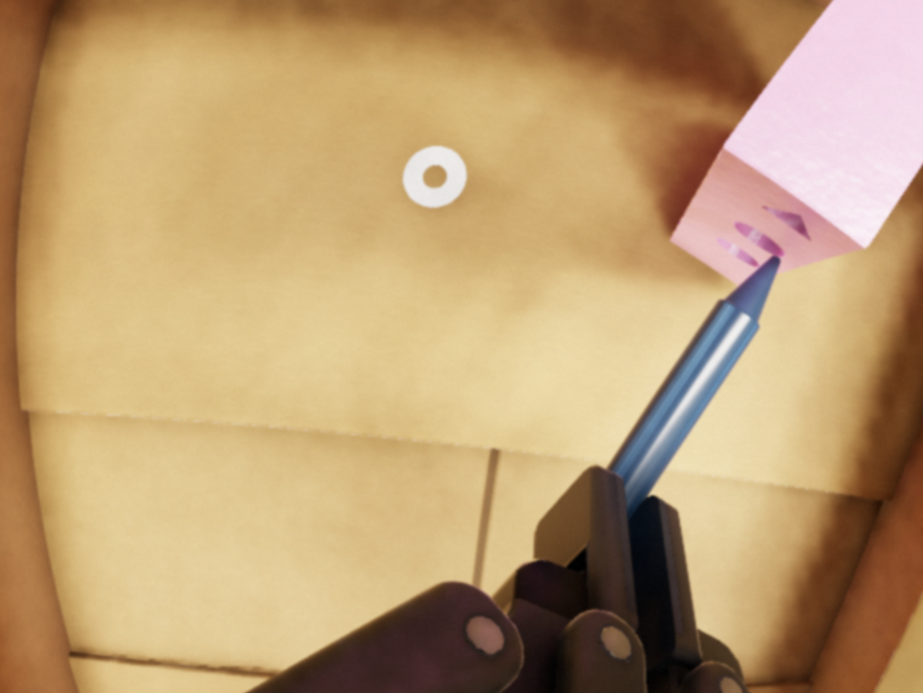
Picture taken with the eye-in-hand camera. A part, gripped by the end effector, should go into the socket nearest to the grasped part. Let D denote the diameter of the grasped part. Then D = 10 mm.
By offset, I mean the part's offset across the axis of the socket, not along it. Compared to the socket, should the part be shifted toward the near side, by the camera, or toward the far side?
Toward the far side, 6.0 mm.
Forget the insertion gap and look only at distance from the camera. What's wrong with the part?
Too close to the camera.
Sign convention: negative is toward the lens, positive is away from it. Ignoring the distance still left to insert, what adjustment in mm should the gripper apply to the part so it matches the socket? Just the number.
6.0
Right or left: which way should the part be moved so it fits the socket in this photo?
left
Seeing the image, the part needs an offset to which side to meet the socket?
The left
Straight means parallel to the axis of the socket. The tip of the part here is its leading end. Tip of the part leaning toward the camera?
No
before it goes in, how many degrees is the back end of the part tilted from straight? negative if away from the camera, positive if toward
+5°
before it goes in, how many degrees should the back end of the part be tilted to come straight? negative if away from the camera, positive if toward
-5°
